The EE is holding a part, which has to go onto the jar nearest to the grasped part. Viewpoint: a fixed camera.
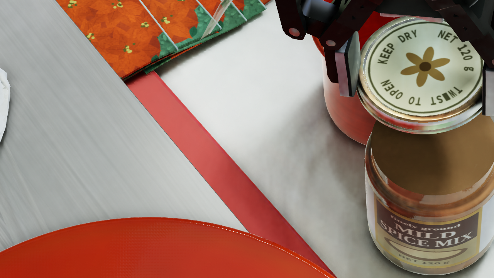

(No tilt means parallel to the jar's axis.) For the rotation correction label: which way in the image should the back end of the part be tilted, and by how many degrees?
Right, 3.0°
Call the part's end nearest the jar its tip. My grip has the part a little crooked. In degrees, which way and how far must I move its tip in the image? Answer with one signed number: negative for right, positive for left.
3.0°
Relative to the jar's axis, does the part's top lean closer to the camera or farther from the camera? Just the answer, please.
farther
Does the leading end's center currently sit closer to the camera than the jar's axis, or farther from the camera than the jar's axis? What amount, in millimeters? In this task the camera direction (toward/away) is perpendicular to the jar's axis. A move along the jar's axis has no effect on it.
farther, 20 mm
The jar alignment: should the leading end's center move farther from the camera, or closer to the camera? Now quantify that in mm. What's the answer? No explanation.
closer, 20 mm
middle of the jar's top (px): [434, 140]
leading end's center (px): [425, 76]
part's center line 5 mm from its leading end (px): [425, 70]
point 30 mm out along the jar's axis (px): [434, 109]
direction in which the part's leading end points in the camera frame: [0.14, 0.56, 0.82]
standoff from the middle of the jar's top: 31 mm
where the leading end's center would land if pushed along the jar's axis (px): [425, 109]
